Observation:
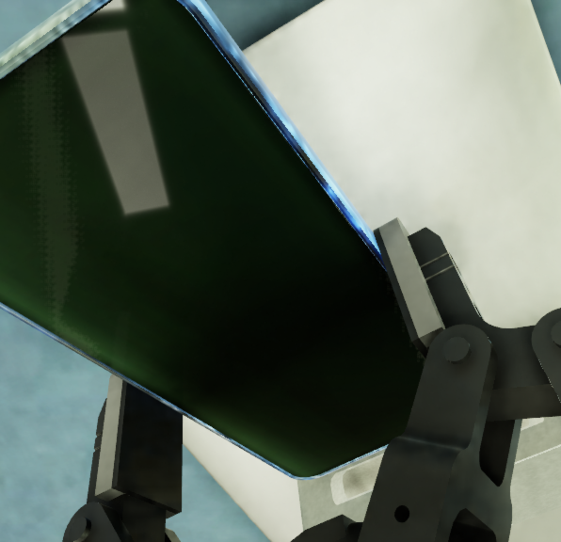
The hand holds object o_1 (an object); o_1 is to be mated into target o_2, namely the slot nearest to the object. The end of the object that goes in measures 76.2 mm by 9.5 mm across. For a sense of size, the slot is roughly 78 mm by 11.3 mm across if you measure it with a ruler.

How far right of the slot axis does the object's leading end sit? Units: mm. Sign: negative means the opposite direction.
-6.6
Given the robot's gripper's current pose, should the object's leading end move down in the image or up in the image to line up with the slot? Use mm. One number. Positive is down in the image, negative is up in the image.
-3.6
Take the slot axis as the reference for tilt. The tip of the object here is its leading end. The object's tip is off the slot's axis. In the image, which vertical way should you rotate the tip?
Down
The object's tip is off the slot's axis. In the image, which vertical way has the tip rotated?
Up
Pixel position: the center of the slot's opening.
[431, 449]
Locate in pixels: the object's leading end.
[390, 435]
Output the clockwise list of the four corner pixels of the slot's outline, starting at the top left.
[341, 473], [518, 398], [531, 424], [345, 499]
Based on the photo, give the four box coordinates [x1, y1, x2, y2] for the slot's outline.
[341, 398, 531, 499]
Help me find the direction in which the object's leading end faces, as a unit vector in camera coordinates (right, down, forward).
[0.48, 0.56, 0.68]
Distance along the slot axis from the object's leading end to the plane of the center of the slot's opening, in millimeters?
25.4 mm
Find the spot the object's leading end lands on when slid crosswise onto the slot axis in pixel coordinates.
[407, 422]
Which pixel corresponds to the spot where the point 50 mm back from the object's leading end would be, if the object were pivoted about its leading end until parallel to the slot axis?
[326, 367]
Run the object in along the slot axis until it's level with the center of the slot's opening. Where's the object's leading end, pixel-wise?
[416, 462]
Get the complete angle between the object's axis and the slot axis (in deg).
3°
